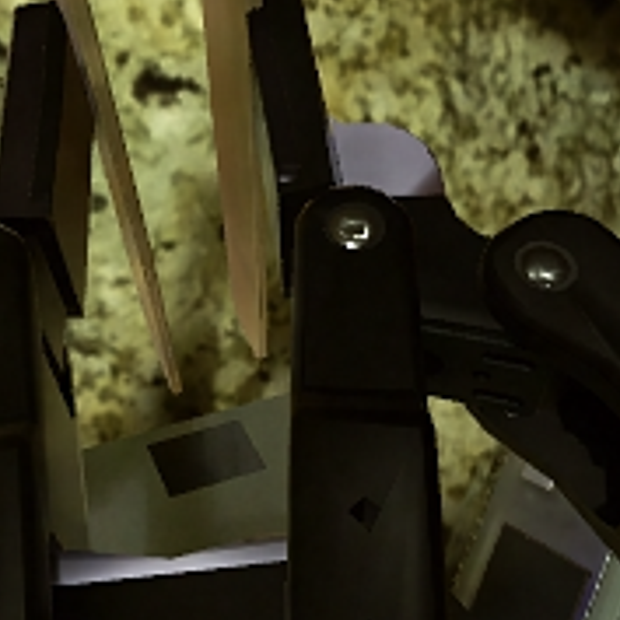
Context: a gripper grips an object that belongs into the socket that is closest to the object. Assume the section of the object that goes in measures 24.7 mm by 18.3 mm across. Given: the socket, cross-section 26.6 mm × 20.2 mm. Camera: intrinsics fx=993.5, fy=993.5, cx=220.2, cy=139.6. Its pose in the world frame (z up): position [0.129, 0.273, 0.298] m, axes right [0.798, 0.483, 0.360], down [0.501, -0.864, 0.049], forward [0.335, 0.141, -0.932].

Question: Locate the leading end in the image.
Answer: (208, 348)
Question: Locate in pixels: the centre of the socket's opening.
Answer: (205, 456)
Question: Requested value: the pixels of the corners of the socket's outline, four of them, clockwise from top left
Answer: (146, 445), (238, 419), (267, 468), (169, 497)
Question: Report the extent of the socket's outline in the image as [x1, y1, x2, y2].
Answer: [146, 419, 267, 497]
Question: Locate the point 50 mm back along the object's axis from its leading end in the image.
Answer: (195, 265)
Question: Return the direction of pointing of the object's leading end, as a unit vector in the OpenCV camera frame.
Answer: [0.04, 0.52, 0.85]
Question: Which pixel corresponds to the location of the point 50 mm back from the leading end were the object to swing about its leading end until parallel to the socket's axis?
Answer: (201, 168)
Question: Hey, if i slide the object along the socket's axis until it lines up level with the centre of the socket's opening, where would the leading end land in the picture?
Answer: (213, 458)
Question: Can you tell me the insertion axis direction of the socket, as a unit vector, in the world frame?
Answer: [0.62, -0.70, -0.35]
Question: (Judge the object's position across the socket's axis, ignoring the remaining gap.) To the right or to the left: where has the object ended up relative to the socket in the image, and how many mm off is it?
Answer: To the right, 2.0 mm
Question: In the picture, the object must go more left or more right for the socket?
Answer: More left
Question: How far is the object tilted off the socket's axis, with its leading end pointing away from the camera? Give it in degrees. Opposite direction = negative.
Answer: 33
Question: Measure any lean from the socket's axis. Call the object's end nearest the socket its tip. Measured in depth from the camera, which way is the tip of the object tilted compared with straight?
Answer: Away from the camera
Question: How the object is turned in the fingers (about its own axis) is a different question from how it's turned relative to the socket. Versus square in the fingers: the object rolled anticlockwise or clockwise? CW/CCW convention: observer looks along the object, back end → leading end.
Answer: Anticlockwise
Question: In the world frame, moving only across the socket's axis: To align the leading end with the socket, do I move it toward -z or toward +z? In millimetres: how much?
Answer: -z, 1.2 mm
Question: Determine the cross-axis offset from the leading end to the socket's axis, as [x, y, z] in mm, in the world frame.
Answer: [-1.5, -0.7, -1.2]
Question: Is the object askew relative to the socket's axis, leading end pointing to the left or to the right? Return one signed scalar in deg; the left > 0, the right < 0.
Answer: -2
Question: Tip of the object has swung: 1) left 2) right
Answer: 2
